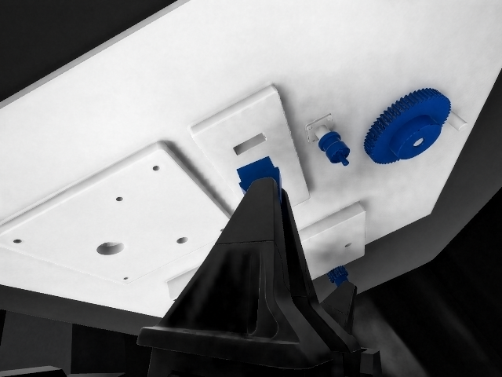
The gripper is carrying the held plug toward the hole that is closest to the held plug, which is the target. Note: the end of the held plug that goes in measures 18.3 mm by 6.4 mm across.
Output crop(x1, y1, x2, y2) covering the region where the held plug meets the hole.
crop(200, 100, 300, 200)
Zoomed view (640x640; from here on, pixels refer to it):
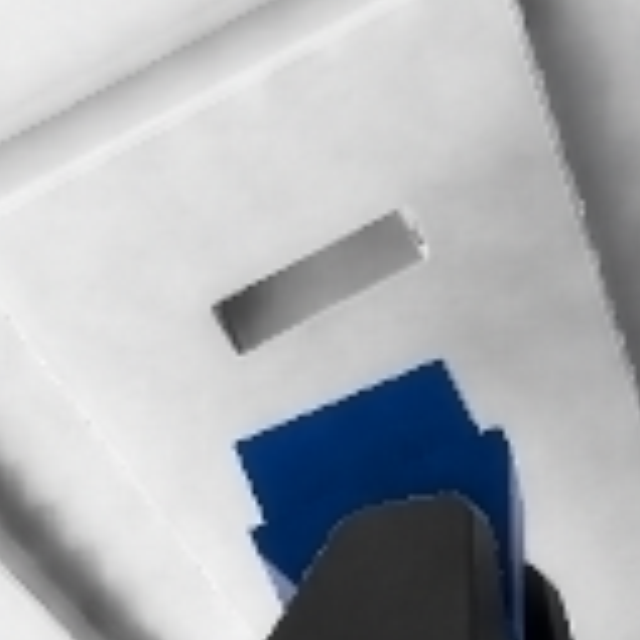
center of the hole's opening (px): (321, 283)
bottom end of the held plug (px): (345, 423)
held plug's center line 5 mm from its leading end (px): (365, 467)
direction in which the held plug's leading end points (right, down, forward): [-0.32, -0.76, 0.56]
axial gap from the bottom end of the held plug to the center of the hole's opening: 19 mm
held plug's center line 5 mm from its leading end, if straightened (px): (366, 466)
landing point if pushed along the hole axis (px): (272, 273)
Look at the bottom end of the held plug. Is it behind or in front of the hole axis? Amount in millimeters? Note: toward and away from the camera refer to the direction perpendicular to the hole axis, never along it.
in front, 4 mm
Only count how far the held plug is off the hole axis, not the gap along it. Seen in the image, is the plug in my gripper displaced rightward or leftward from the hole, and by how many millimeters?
Leftward, 4 mm
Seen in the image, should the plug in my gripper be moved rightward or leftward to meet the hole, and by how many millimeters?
Rightward, 4 mm
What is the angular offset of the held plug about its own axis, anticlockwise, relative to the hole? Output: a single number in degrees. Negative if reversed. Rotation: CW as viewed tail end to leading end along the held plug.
-6
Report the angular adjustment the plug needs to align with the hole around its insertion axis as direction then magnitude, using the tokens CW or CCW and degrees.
CCW 6
